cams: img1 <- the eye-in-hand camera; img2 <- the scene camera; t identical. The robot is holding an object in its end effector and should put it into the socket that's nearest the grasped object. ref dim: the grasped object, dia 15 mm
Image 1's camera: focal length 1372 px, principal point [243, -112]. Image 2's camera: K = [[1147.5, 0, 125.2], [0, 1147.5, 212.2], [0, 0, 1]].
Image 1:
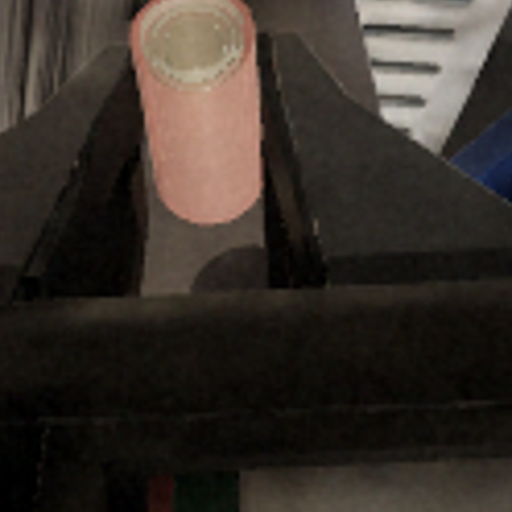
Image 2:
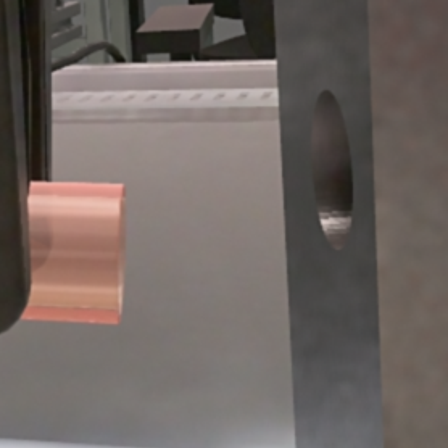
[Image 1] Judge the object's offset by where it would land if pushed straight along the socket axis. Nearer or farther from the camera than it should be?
farther
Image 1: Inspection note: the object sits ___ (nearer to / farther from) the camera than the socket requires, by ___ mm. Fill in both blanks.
Farther from, 7 mm
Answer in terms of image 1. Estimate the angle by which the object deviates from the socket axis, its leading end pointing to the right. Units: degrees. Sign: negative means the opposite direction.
-6
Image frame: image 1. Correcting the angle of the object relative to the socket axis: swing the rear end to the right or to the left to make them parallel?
Left
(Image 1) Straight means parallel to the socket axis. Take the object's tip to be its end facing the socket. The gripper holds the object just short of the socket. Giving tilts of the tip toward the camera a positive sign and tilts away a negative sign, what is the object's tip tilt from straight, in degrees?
-7°
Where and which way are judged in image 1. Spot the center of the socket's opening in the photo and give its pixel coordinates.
[246, 298]
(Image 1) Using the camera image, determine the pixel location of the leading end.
[210, 174]
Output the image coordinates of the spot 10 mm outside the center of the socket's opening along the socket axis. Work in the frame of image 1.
[233, 265]
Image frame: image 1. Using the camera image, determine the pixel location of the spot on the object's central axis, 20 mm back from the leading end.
[200, 100]
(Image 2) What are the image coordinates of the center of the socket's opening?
[330, 170]
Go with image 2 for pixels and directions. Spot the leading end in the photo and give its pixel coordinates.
[122, 254]
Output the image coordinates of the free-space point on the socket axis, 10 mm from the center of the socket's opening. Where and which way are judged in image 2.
[238, 177]
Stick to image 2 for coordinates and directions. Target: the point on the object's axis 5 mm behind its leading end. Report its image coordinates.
[75, 252]
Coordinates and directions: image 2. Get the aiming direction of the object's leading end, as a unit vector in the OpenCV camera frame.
[1.00, 0.03, -0.05]
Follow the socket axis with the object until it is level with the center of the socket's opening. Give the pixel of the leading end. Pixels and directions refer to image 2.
[333, 235]
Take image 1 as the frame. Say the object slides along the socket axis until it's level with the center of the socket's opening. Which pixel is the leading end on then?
[240, 254]
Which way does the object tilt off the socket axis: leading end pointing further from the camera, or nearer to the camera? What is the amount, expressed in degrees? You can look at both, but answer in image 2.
6 degrees nearer
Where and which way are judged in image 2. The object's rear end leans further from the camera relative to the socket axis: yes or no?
Yes
